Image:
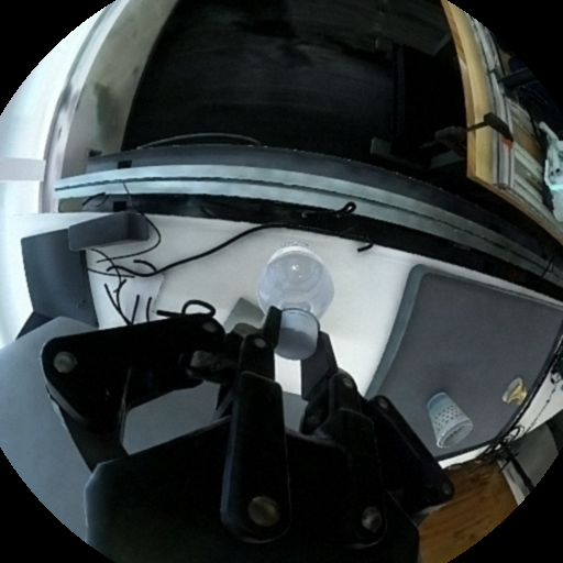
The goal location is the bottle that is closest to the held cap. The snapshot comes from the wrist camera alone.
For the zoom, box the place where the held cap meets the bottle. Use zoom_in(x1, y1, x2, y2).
zoom_in(250, 260, 360, 370)
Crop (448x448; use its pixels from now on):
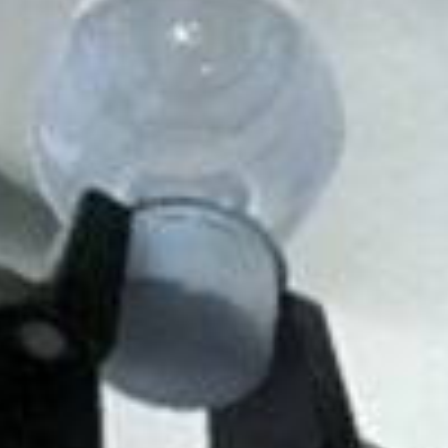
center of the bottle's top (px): [187, 193]
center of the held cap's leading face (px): [190, 266]
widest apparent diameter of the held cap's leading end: 195 px
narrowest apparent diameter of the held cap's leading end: 142 px
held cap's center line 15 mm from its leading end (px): [172, 344]
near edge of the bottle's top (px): [186, 127]
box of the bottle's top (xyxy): [119, 128, 255, 254]
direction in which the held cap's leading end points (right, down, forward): [0.20, -0.52, 0.83]
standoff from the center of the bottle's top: 31.6 mm
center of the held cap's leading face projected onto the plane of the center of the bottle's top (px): [189, 184]
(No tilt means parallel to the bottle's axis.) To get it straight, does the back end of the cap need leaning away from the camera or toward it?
Toward the camera
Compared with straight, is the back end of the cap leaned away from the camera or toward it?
Away from the camera
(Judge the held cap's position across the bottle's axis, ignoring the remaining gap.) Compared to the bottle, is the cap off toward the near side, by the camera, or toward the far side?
Toward the near side, 1.6 mm.
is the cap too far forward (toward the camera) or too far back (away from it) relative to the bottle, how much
too far forward, 1.6 mm
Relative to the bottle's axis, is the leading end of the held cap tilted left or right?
right
